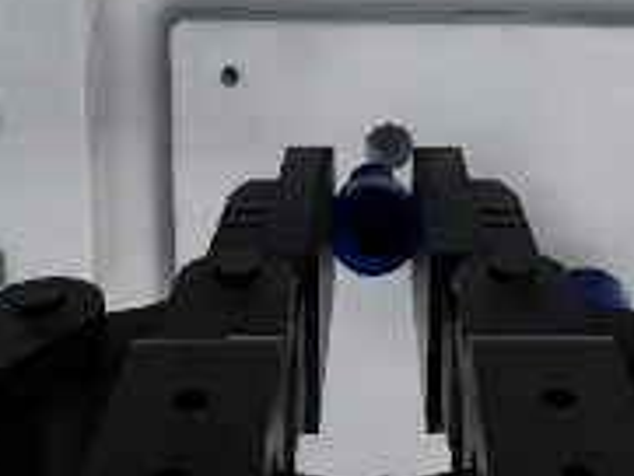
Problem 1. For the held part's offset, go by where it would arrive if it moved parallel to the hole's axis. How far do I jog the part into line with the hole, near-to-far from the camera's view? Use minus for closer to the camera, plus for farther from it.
+1.6 mm
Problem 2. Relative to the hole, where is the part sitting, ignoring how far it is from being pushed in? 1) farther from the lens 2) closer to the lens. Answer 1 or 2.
2
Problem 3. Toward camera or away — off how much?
1.6 mm toward the camera.
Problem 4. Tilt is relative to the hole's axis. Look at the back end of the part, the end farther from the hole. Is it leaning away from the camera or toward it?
Toward it
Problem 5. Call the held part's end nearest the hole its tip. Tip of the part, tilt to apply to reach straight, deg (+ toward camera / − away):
10°
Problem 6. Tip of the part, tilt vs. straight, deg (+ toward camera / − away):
-10°
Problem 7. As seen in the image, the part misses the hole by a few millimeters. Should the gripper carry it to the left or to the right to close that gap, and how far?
To the right, 2.8 mm
